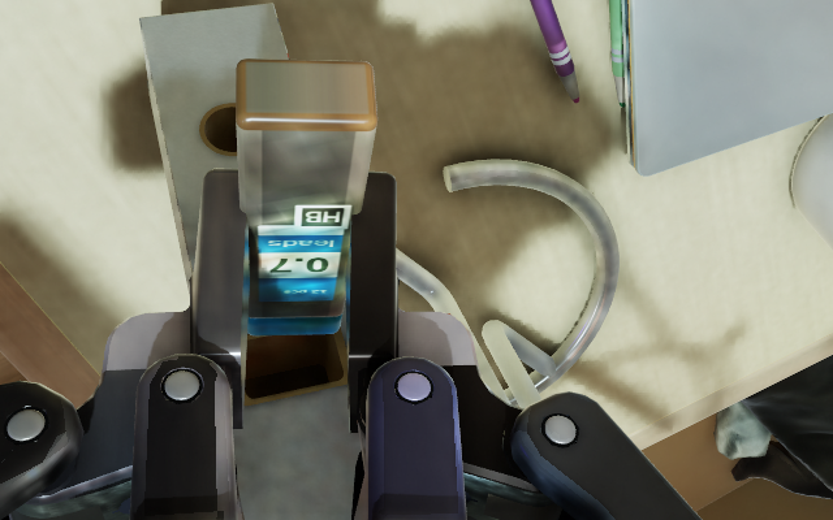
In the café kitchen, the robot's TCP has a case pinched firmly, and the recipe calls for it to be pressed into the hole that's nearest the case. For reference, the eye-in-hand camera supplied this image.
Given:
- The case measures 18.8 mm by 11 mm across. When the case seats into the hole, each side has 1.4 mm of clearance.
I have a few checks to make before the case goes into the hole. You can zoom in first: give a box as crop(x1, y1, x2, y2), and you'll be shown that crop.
crop(110, 30, 520, 440)
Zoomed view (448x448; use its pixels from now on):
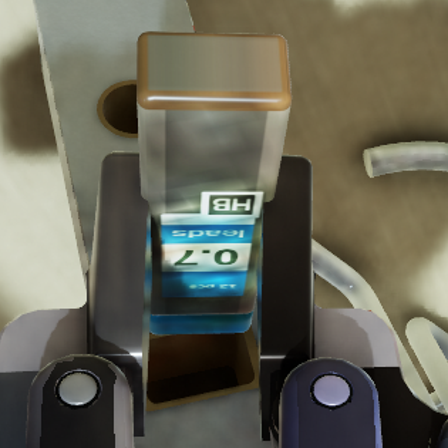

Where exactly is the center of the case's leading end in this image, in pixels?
(198, 309)

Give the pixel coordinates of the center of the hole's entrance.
(196, 362)

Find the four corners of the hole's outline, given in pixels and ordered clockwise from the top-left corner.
(135, 342), (240, 321), (256, 382), (149, 405)

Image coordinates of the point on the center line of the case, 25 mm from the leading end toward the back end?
(202, 246)

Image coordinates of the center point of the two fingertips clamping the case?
(206, 199)

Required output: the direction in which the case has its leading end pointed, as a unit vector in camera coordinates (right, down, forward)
[-0.14, 0.46, 0.88]

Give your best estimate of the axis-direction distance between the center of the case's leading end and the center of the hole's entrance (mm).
20.8 mm

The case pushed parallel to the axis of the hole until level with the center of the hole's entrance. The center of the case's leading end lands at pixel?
(194, 354)

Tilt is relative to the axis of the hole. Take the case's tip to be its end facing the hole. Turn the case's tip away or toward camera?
toward

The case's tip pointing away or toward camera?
away

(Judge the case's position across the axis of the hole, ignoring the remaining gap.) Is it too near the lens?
No

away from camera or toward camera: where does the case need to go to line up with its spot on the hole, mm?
toward camera, 1.6 mm

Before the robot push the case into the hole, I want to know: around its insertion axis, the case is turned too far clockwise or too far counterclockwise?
Too far clockwise

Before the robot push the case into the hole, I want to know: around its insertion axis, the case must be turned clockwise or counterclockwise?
Counterclockwise

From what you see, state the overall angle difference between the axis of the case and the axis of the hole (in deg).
2°
